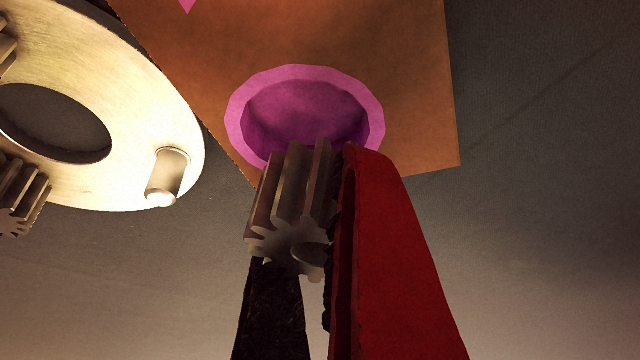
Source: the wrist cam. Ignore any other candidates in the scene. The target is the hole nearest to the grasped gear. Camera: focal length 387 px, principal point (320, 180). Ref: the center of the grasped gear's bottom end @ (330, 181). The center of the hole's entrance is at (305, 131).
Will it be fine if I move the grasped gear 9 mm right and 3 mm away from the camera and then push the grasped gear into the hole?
No. That move goes the wrong way. Tilt the grasped gear's rear end 7 degrees right and 2 degrees toward the camera, pivoting on its leading end. Shift the grasped gear 9 mm left and 3 mm away from the camera. Then slide it straight in.
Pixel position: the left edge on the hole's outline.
(240, 129)
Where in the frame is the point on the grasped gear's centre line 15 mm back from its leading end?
(323, 223)
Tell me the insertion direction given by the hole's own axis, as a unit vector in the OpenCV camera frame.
[0.02, -0.78, 0.62]
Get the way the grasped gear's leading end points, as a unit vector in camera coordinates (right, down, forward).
[0.15, -0.80, 0.58]
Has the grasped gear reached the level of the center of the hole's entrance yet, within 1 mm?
No
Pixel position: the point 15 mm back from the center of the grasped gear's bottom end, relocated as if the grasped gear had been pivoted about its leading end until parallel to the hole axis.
(330, 222)
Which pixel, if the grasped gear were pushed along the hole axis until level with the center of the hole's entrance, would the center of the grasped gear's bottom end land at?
(330, 127)
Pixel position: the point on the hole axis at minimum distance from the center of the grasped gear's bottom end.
(302, 186)
